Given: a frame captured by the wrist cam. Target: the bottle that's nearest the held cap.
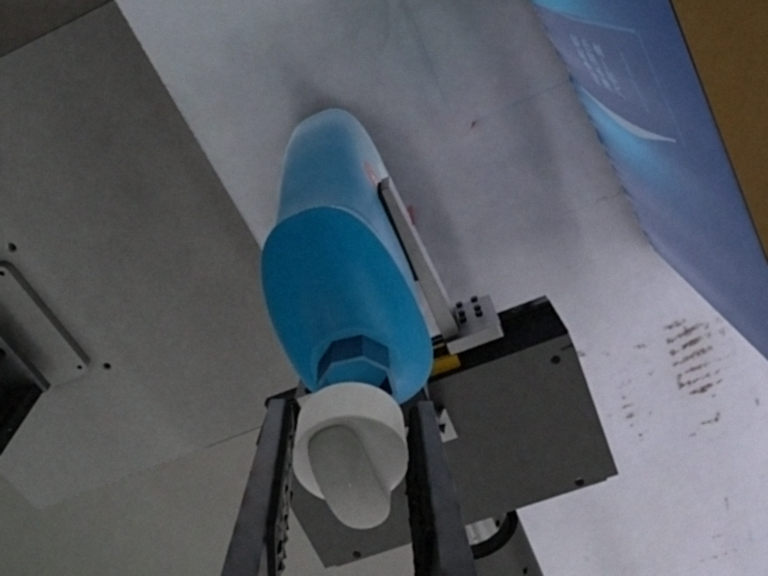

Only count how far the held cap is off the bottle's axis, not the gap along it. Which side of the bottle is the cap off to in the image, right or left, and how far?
Left, 2.1 mm

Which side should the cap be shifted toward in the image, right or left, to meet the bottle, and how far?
Right, 2.1 mm

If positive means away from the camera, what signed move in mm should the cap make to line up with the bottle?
+1.7 mm
